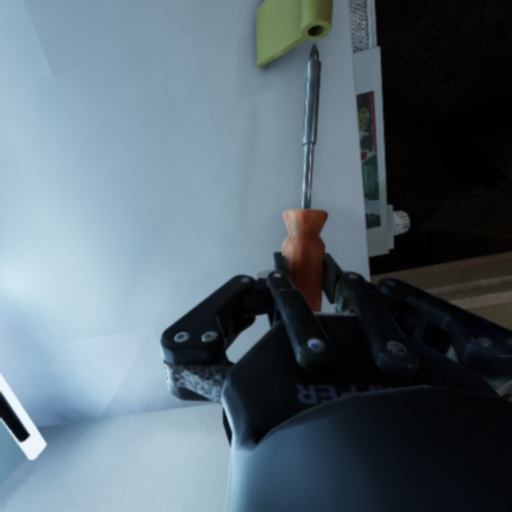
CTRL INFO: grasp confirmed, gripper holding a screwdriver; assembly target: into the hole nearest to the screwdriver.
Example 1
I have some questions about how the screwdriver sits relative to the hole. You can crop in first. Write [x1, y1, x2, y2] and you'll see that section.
[260, 20, 360, 120]
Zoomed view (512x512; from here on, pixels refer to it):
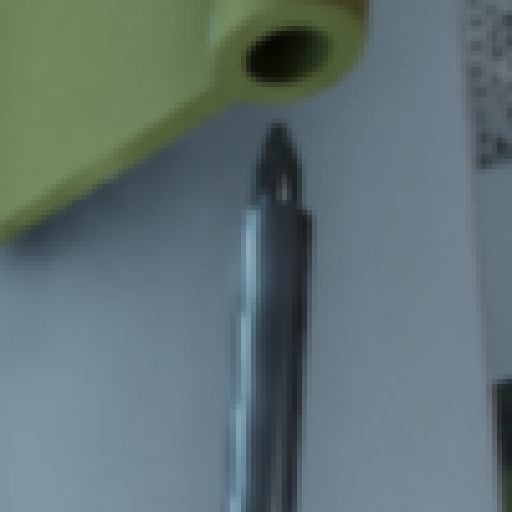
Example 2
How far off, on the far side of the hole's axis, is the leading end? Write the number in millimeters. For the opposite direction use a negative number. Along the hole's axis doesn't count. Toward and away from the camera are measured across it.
0.4
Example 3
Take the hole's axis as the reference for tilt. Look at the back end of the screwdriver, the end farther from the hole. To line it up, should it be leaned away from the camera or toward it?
Away
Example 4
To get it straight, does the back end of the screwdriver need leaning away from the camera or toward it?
Away from the camera
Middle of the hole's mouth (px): [287, 56]
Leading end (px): [279, 124]
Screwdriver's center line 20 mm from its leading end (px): [269, 306]
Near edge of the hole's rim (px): [289, 27]
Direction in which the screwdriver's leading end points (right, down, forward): [0.02, -0.99, -0.16]
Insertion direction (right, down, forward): [-0.02, -0.96, -0.28]
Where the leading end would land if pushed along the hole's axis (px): [282, 59]
